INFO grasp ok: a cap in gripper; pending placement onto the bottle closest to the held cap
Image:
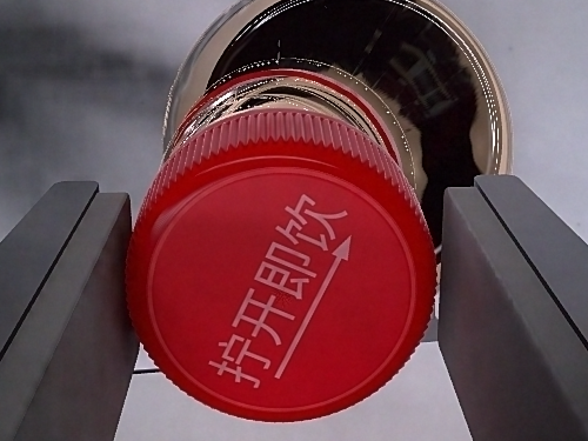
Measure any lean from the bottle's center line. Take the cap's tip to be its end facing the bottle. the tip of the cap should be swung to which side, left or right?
right

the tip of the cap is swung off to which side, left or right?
left

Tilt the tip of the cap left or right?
Right

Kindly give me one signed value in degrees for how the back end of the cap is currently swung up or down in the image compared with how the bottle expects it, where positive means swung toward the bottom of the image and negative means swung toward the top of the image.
+11°

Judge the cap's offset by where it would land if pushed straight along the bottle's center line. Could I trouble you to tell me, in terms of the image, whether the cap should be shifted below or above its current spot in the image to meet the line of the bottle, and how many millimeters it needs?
Above, 2.9 mm

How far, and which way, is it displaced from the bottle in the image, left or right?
3.2 mm right

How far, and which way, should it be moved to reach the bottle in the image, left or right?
3.2 mm left

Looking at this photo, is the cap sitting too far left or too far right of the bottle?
It's sitting too far right.
